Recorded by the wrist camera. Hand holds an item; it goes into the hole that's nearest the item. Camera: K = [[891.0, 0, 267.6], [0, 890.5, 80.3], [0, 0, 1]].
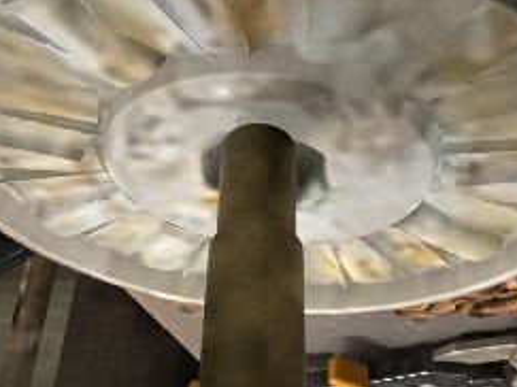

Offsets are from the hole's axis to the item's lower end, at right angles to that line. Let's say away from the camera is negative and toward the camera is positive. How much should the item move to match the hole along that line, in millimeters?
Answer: -14 mm
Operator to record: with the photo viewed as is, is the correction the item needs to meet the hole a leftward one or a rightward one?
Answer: Rightward
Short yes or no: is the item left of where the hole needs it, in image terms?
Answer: Yes
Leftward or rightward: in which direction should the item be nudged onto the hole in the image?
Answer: Rightward
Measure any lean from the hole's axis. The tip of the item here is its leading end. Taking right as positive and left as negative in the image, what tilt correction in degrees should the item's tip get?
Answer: 3°
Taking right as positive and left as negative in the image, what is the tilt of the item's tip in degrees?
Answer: -3°
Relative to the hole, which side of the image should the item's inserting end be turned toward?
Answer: Right
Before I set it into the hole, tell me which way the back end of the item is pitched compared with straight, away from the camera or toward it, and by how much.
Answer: Toward the camera by 9°
